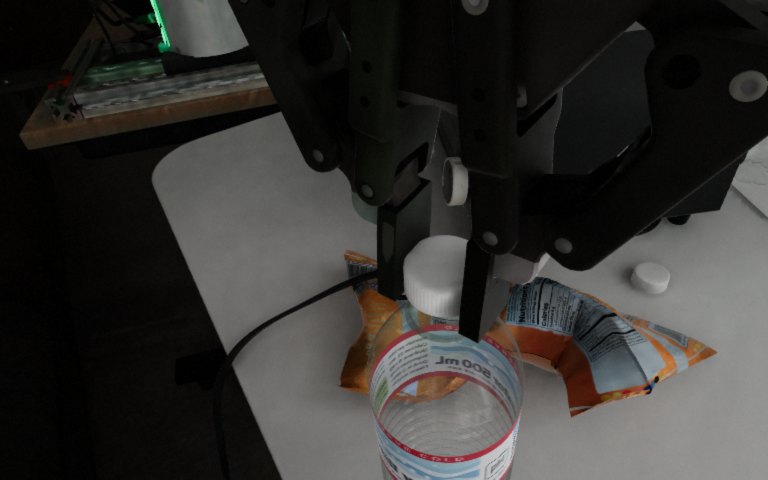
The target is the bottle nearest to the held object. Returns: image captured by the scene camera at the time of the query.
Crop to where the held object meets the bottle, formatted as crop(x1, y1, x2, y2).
crop(350, 260, 510, 420)
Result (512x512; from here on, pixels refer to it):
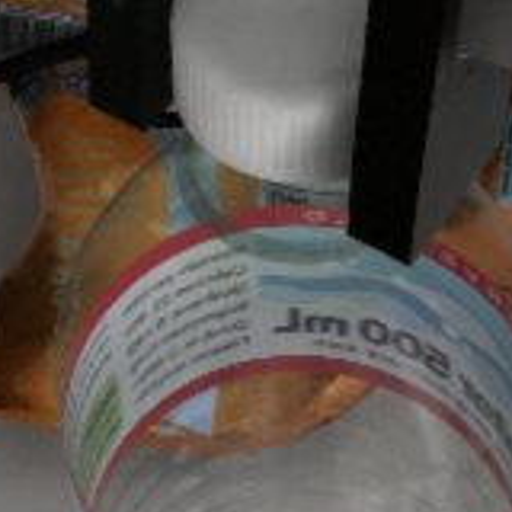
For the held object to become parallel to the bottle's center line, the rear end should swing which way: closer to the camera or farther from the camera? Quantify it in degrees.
farther, 4°
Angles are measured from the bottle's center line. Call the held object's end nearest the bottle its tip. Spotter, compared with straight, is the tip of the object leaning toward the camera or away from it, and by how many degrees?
Away from the camera, 4°
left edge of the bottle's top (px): (174, 154)
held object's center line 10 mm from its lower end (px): (301, 14)
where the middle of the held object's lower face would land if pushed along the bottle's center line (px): (302, 158)
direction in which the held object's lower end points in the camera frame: [0.08, 0.71, 0.70]
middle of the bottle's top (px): (301, 155)
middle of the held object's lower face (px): (301, 78)
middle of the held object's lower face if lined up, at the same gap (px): (300, 76)
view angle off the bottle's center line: 42°
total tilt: 4°
